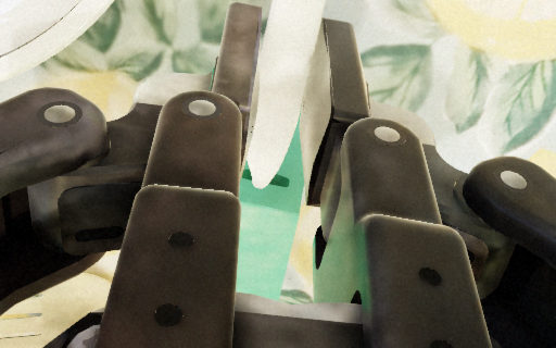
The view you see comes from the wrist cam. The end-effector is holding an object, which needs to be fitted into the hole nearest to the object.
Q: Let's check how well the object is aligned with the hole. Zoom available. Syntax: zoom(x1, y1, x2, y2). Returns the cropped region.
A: zoom(110, 0, 420, 310)
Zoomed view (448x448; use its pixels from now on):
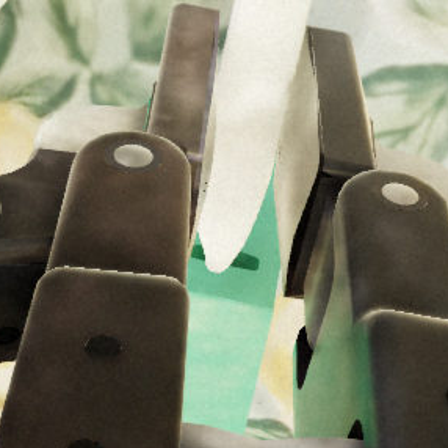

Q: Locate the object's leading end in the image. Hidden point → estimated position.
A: [216, 267]

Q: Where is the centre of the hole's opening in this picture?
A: [224, 255]

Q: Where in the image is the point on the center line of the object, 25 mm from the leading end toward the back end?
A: [235, 165]

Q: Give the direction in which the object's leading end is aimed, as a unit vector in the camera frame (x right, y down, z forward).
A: [-0.15, 0.68, 0.72]

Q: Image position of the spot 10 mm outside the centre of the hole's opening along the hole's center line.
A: [231, 216]

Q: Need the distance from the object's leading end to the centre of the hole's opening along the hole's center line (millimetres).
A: 7.4

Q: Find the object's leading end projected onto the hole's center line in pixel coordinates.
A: [229, 227]

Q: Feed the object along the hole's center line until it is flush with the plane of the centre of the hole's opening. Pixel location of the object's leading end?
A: [211, 296]

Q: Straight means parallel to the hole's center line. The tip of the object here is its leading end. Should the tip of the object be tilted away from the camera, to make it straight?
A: No

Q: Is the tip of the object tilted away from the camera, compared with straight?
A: Yes

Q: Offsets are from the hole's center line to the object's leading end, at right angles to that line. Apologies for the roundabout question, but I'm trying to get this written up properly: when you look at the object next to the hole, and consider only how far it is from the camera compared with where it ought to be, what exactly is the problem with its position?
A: It's too close to the camera

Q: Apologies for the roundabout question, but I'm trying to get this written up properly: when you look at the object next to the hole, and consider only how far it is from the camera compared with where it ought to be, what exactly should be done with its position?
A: Move it farther from the camera
